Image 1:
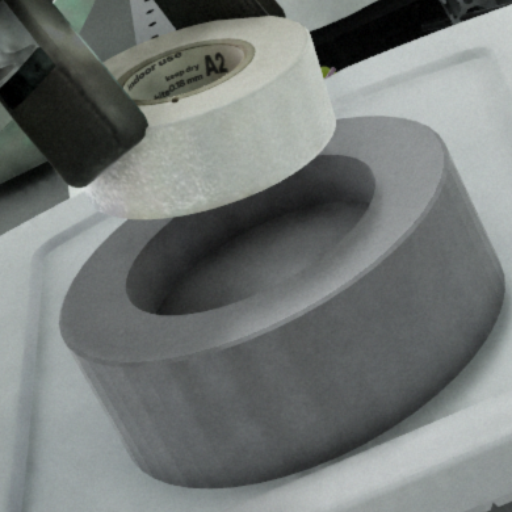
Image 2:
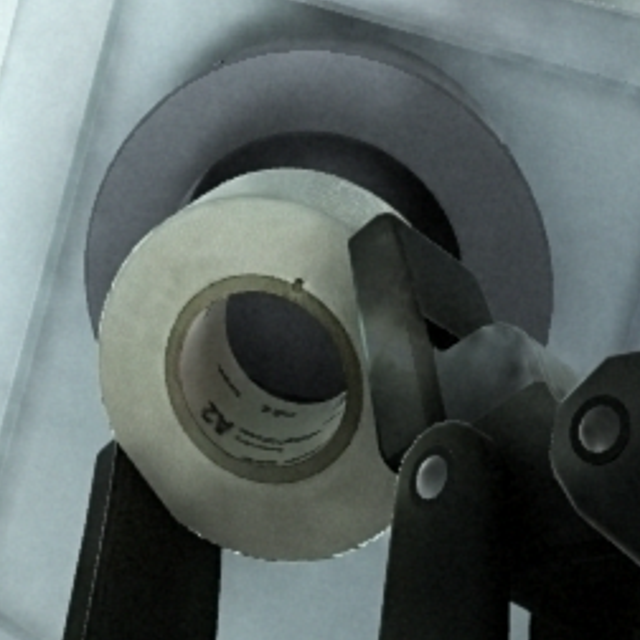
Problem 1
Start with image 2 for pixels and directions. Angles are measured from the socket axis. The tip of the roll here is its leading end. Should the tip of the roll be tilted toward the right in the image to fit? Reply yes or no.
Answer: no

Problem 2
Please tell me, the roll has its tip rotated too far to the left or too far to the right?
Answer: Too far to the right.

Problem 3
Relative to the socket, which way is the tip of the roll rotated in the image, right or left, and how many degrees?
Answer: Right, 8 degrees

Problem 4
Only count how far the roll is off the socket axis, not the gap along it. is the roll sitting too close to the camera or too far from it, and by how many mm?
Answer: too far from the camera, 0.9 mm

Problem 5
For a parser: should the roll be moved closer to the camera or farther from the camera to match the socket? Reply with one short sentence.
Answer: It should be moved closer to the camera.
